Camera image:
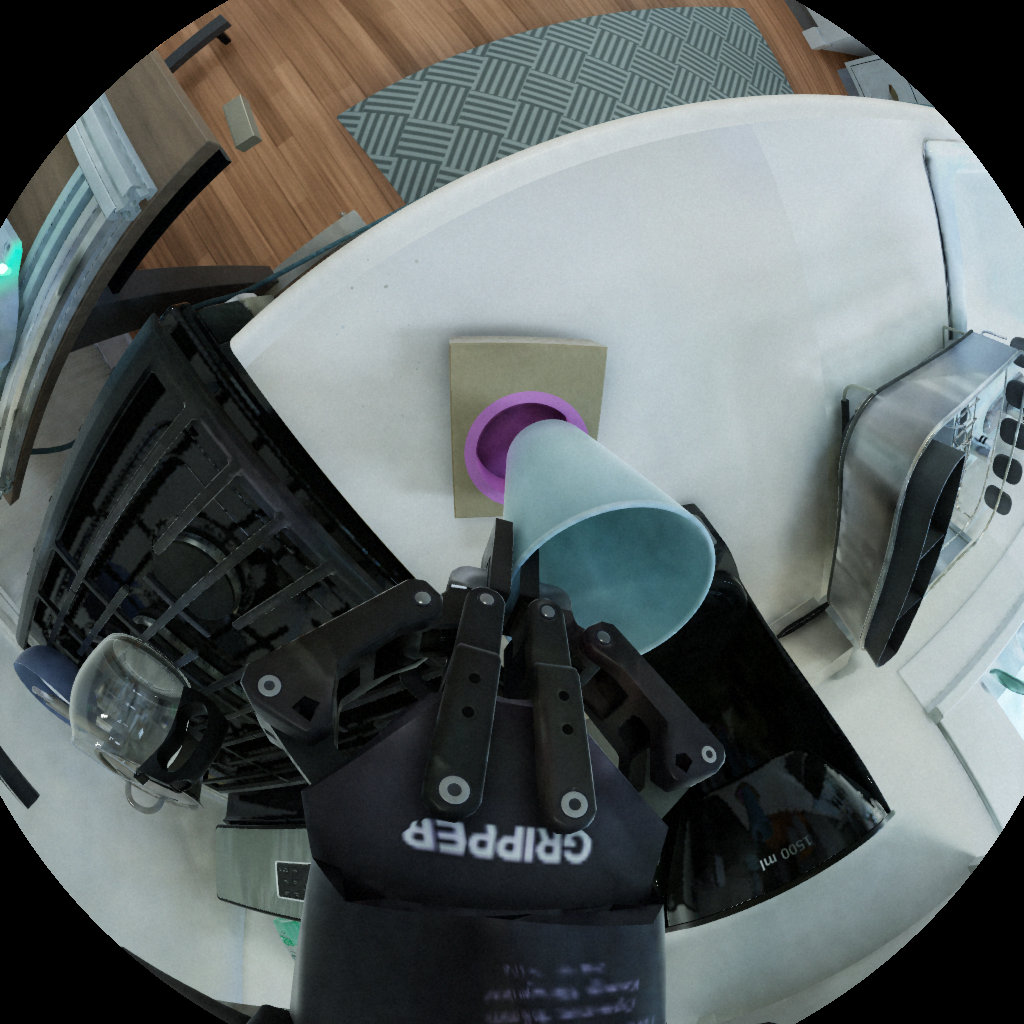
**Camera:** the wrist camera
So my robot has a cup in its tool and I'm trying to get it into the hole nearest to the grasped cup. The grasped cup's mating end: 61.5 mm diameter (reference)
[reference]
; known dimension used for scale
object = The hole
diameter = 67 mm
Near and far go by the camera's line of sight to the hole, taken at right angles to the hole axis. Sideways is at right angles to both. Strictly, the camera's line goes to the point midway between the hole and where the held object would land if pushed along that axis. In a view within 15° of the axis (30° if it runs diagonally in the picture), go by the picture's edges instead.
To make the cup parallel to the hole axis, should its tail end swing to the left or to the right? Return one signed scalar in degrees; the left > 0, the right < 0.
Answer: -0.8

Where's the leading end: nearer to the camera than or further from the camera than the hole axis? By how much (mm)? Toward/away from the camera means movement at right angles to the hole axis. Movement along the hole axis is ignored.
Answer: 9 mm further

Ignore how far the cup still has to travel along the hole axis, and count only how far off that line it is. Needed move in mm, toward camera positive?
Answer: 9 mm

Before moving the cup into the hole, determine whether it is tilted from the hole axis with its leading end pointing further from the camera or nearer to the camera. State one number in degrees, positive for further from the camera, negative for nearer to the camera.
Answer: -0.1

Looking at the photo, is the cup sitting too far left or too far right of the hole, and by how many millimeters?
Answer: Too far right, 10 mm

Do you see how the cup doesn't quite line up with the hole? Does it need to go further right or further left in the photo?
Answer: It needs to go further left.
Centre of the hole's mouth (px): [528, 452]
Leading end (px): [548, 458]
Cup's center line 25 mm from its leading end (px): [557, 476]
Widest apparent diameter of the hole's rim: 104 px
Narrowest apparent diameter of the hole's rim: 93 px
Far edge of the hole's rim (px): [547, 493]
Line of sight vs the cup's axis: 27.6 deg
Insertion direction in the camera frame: [-0.13, -0.52, 0.84]
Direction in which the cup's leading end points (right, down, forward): [-0.12, -0.53, 0.84]
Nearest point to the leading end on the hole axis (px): [528, 454]
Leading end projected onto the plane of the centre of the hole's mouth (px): [548, 457]
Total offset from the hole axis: 14 mm
